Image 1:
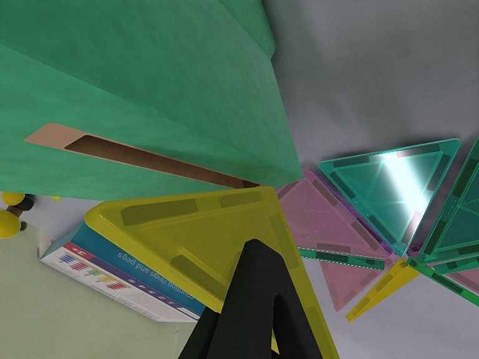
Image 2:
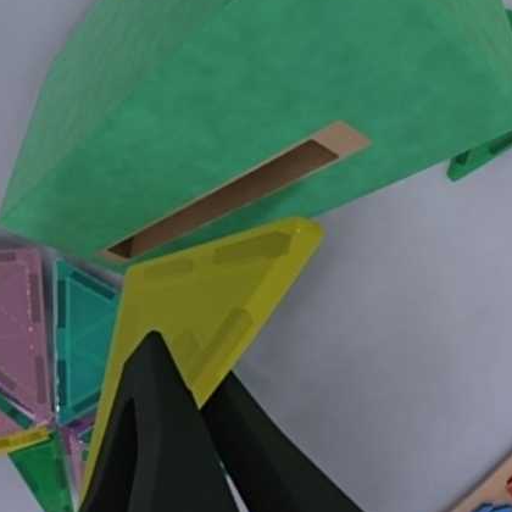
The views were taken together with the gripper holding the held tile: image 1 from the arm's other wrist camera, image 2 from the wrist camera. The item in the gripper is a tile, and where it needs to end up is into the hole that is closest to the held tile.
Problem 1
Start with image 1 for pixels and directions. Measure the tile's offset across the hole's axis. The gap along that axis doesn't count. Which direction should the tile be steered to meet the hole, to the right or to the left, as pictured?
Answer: It should be steered to the left.
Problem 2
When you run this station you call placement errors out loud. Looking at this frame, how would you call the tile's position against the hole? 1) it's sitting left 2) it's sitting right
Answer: 2
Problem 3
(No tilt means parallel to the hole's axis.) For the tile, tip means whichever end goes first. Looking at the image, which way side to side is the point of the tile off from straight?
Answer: Left
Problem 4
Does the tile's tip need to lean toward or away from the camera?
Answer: It needs to lean away from the camera.
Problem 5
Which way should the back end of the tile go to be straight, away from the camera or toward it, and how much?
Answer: Toward the camera, 4 degrees.
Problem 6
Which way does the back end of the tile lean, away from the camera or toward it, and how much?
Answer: Away from the camera, 4 degrees.
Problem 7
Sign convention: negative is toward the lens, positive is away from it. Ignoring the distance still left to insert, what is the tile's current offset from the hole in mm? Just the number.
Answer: -0.8
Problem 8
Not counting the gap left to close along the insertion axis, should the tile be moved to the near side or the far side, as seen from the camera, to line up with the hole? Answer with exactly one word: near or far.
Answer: far
